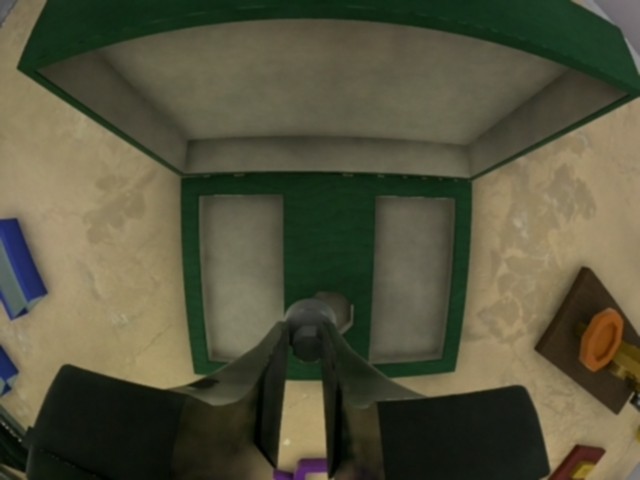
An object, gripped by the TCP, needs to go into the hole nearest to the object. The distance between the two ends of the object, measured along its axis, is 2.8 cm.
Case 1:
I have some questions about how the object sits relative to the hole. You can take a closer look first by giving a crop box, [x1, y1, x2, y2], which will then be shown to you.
[230, 240, 390, 400]
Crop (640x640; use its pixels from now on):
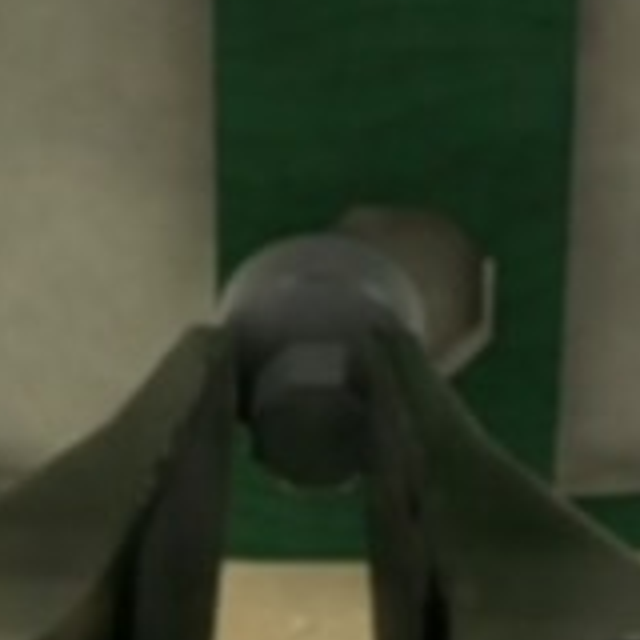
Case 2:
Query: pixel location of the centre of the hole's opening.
(392, 305)
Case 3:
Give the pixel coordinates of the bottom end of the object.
(320, 324)
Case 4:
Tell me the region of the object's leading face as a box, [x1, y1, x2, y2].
[219, 231, 423, 410]
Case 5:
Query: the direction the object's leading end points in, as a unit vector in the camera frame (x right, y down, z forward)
[-0.01, -0.23, 0.97]
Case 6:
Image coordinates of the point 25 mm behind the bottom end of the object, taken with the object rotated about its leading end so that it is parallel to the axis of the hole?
(319, 404)
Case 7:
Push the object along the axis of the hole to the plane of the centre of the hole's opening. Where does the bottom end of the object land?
(321, 271)
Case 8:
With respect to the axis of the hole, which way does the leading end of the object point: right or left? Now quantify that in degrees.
Right, 1°
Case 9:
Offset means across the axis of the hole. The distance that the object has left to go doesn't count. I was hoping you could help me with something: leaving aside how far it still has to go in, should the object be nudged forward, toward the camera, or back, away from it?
back
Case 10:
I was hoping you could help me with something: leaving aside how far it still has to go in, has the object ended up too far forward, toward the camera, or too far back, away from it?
forward
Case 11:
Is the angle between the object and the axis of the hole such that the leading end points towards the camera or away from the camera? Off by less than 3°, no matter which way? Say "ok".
Towards
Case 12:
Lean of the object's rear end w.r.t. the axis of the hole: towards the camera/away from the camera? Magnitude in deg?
Away, 7°
